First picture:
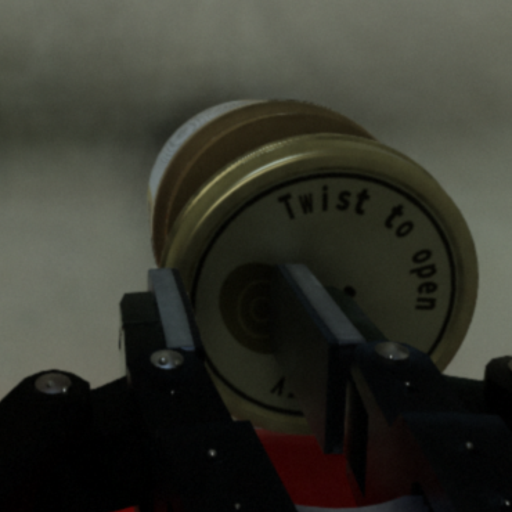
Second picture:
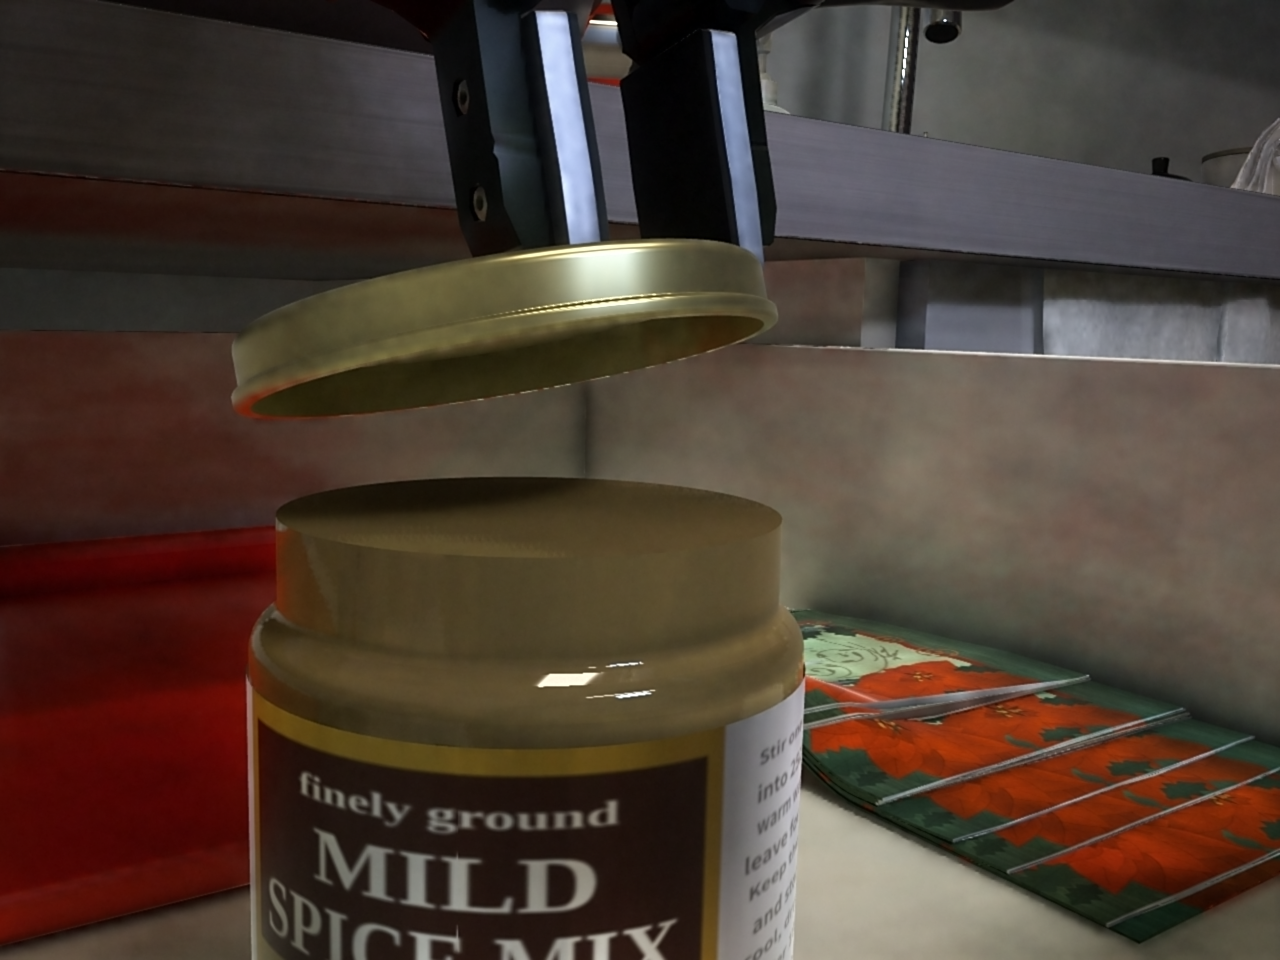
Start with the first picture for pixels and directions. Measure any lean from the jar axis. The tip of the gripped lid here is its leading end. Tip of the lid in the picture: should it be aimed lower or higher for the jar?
lower
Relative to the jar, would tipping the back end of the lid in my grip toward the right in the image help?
No
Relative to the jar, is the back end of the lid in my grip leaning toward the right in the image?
Yes
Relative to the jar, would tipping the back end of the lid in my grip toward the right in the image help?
No
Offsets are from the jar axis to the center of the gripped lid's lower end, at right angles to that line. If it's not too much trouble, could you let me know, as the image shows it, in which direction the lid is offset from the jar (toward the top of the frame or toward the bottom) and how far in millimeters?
Toward the bottom of the frame, 6 mm
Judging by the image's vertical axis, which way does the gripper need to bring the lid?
Up
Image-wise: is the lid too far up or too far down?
Too far down
